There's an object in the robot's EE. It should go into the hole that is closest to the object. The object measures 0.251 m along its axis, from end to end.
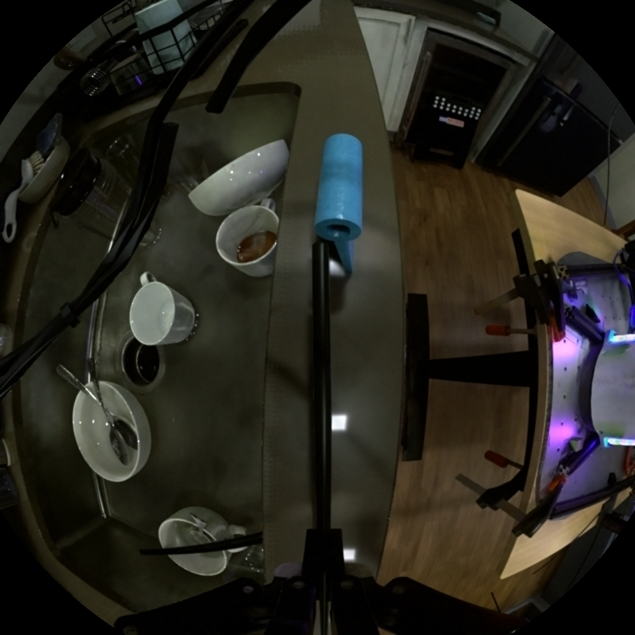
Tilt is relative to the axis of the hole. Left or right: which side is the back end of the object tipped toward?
Right
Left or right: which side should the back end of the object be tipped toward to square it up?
Left
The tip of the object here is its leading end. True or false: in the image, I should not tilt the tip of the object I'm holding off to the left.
True
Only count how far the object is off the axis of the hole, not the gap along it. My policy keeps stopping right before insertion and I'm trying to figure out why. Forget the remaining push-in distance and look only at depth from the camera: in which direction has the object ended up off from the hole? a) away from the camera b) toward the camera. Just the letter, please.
a
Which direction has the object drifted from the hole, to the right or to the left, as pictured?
It has drifted to the left.
